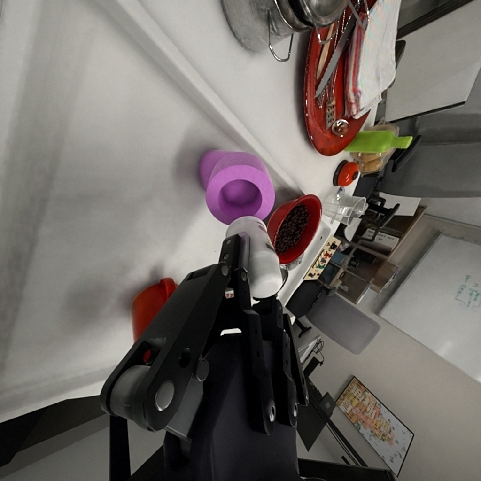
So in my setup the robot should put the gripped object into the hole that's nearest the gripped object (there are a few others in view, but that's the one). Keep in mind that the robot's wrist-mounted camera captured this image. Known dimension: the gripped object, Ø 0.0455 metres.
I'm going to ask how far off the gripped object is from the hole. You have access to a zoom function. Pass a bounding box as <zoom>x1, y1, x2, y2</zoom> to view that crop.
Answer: <zoom>110, 140, 330, 360</zoom>
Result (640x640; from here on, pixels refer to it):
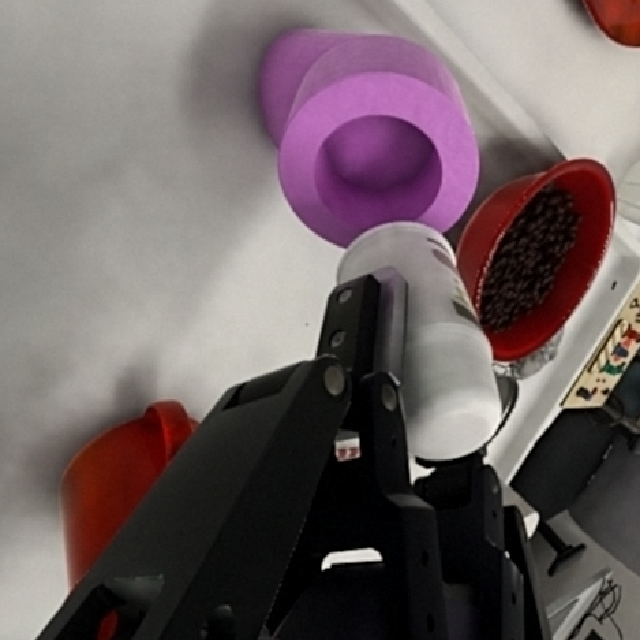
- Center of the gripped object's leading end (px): [395, 274]
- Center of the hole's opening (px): [378, 178]
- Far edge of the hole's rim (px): [379, 230]
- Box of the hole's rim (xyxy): [313, 114, 442, 230]
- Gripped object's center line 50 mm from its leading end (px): [431, 372]
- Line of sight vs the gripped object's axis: 37°
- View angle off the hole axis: 30°
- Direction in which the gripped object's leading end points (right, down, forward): [-0.18, -0.60, 0.78]
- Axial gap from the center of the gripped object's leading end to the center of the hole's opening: 19 mm
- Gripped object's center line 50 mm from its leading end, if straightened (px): [398, 387]
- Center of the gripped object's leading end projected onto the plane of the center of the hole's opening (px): [394, 242]
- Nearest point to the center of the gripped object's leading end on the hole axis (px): [377, 209]
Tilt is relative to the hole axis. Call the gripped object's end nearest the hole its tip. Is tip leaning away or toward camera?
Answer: away
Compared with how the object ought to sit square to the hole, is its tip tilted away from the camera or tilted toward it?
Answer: Away from the camera
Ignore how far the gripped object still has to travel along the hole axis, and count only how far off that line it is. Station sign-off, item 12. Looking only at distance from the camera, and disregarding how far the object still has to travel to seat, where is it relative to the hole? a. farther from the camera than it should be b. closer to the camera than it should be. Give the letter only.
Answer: a
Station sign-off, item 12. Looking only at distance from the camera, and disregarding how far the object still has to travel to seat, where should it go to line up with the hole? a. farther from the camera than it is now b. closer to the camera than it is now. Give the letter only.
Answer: b
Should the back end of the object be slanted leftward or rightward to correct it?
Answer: It should be slanted leftward.
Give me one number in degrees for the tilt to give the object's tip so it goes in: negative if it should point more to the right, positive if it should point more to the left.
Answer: -11°
